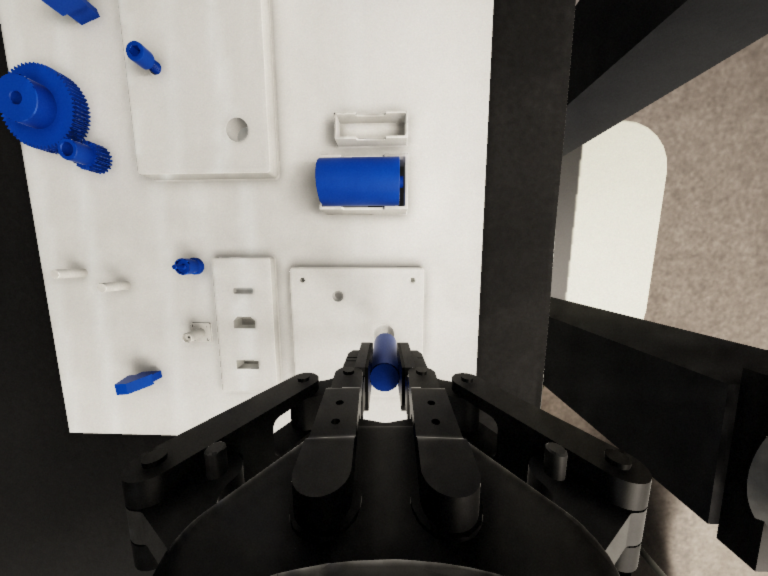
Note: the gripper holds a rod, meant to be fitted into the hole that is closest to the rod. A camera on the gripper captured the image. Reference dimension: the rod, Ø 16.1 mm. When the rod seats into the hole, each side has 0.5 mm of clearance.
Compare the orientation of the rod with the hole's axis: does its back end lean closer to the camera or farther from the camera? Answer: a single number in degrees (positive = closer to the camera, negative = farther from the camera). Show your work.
If it were straight, the rod would be seen about 20° from end-on
It's seen about 21° from end-on
Its back end leans 21 - 20 = 1° farther from the camera, so its leading end points closer to the camera
=> -1
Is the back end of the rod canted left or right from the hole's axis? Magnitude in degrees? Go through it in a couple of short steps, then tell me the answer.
Leading end at (385, 343)
30 mm back along its center line: (384, 361)
If it were straight, that would be at (383, 360)
The difference has a component of 1.2 px right
At about 1.66 px/mm, that's 1.2 / 1.66 = 0.7 mm
Its back end leans asin(0.7 / 30) = 1° that way, so its leading end points left
=> Right, 1 degree
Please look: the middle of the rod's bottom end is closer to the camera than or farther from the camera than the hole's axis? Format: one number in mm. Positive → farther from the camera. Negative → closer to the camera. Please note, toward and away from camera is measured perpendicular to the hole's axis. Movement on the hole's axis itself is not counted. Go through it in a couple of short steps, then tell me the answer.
Leading end at (385, 343), hole at (383, 334)
Gap along the axis ≈ 26.7 mm
Pushed straight in, it lands at (386, 332)
Its miss has a component of 2.2 px closer to the camera
Scale that way ≈ 1.16 px/mm
Offset = 2.2 / 1.16 = 1.9 mm
=> -1.9
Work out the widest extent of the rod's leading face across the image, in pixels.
22 px
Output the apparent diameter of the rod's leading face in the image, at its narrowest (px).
21 px
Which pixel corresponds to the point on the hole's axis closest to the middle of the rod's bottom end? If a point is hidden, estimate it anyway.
(382, 345)
